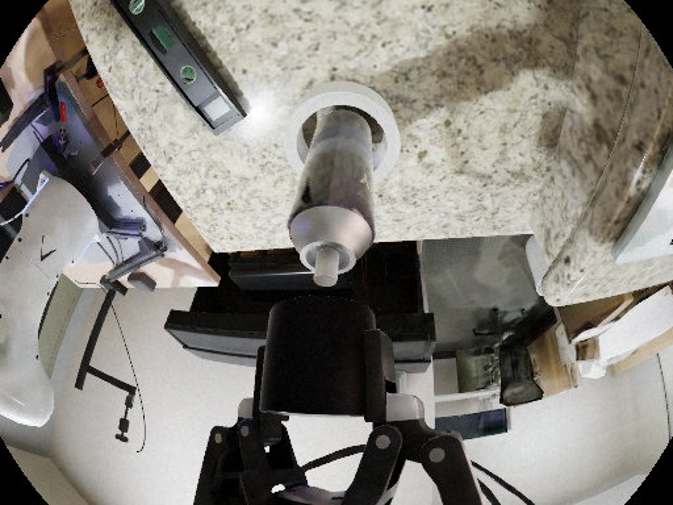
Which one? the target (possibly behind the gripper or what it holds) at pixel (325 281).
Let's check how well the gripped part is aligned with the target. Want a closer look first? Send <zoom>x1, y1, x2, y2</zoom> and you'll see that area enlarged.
<zoom>270, 250, 430, 410</zoom>
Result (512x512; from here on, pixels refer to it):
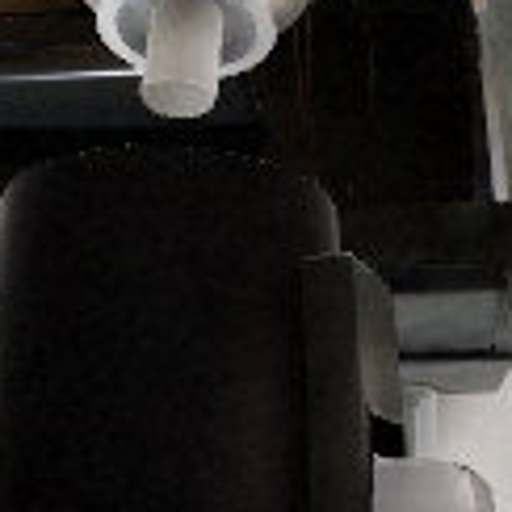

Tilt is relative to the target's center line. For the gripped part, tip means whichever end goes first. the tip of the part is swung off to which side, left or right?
left

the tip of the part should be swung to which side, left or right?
right

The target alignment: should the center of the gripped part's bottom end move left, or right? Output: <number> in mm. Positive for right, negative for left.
-0.7

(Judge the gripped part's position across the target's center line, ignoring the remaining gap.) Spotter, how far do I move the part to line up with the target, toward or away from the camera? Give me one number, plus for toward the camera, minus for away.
+6.4 mm

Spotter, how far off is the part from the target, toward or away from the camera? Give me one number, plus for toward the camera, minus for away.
-6.4 mm

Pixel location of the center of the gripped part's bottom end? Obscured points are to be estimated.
(168, 221)

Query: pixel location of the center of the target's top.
(177, 101)

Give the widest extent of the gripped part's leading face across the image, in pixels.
334 px

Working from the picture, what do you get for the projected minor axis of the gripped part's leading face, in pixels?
128 px

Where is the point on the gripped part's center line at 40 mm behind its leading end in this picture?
(159, 482)

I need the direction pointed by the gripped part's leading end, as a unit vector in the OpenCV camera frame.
[0.01, -0.80, 0.60]

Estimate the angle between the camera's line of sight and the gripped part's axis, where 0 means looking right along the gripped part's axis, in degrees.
68 deg

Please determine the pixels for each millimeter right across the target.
6.4

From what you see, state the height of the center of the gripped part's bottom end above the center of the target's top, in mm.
17.7 mm

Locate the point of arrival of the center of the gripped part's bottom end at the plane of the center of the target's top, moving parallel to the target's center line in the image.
(179, 122)

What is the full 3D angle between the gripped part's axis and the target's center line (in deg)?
4 deg

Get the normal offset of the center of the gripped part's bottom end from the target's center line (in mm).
6.5 mm
